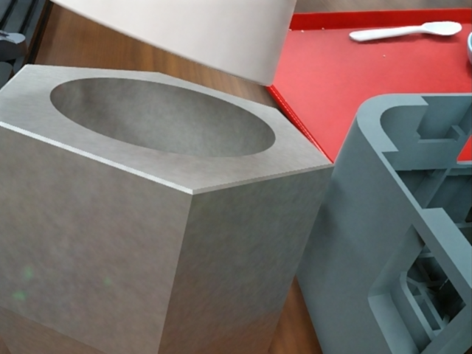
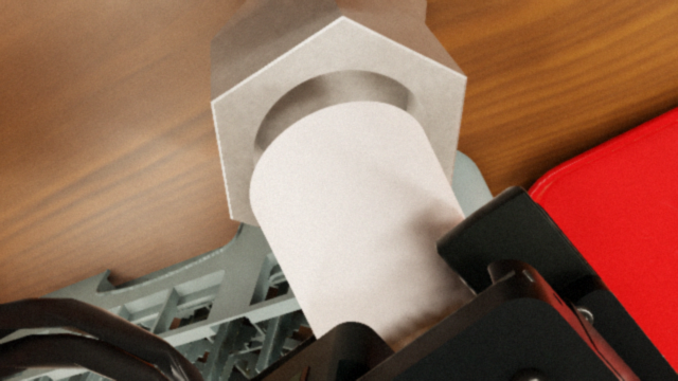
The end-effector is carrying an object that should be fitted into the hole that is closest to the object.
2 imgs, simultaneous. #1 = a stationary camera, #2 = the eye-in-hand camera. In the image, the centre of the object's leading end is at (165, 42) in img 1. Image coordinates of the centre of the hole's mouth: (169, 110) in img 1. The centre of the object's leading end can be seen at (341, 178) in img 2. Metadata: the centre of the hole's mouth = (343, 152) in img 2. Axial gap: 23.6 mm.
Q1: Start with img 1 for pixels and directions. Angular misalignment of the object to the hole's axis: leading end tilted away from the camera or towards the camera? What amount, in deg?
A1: 5° towards

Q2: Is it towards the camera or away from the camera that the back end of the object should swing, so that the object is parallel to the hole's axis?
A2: Towards

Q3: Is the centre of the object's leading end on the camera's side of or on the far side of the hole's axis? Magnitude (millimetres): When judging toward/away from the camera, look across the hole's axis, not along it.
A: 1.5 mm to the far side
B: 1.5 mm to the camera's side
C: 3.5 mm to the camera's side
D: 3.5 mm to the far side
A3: C

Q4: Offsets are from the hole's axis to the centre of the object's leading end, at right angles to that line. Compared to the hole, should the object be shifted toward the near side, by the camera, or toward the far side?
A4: Toward the far side, 3.5 mm.

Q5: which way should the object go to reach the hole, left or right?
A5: right

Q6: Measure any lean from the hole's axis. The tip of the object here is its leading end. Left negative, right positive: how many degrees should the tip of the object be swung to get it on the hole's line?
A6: 9°
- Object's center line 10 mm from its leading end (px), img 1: (175, 12)
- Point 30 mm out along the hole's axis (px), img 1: (185, 25)
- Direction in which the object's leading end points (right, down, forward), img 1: [-0.37, 0.88, 0.28]
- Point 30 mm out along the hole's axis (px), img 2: (357, 193)
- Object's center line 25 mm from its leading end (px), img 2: (362, 221)
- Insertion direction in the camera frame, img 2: [-0.18, -0.61, 0.77]
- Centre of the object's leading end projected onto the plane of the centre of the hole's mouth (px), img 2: (331, 146)
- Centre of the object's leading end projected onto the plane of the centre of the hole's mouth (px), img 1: (154, 110)
